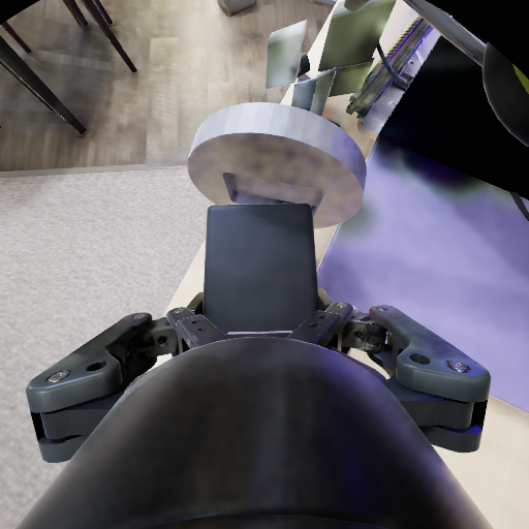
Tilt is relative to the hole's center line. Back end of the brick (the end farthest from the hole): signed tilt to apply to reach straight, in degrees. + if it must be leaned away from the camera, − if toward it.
4°
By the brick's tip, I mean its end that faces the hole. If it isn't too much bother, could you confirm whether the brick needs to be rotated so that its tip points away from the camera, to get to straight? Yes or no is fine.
No
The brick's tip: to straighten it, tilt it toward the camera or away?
Toward, by 4°.
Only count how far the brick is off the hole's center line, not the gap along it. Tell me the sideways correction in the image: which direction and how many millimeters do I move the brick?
Right, 6.3 mm
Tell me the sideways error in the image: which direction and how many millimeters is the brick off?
Left, 6.3 mm
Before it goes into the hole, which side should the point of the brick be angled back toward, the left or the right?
It should be angled back toward the right.
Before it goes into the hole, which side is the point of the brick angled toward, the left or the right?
It's angled toward the left.
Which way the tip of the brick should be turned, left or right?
It should be turned to the right.
